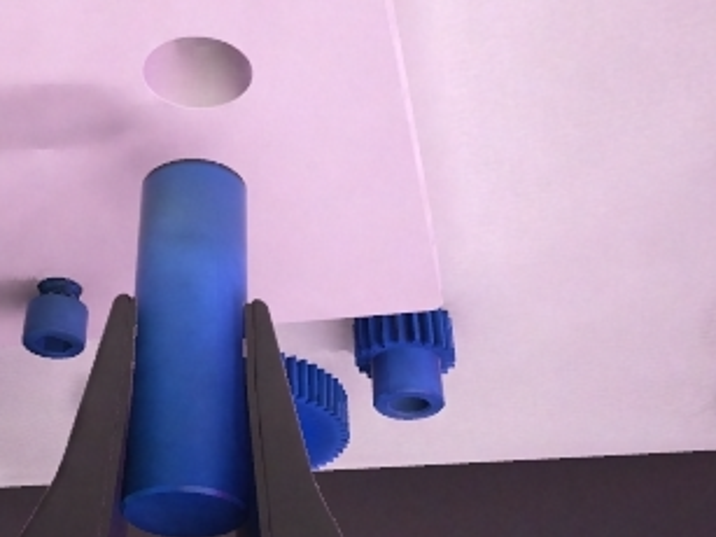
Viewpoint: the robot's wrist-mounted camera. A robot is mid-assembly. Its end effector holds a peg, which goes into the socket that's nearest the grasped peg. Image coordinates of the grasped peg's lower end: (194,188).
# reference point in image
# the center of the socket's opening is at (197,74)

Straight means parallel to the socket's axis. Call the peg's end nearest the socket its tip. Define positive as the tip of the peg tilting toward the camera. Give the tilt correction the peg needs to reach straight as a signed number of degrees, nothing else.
2.0
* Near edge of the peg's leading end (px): (195,155)
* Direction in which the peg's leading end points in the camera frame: [0.05, -0.76, 0.65]
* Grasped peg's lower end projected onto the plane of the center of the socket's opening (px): (197,103)
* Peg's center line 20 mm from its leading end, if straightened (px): (189,306)

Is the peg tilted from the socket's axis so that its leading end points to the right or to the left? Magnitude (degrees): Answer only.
0.6° left
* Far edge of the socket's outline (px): (195,108)

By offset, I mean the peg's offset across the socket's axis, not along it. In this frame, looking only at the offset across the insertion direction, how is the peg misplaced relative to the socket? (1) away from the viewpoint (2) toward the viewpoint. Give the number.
1

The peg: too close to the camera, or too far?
Too far
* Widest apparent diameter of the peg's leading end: 106 px
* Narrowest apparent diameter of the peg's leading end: 64 px
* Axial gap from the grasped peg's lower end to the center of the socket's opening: 16.6 mm
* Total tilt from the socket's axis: 2.1°
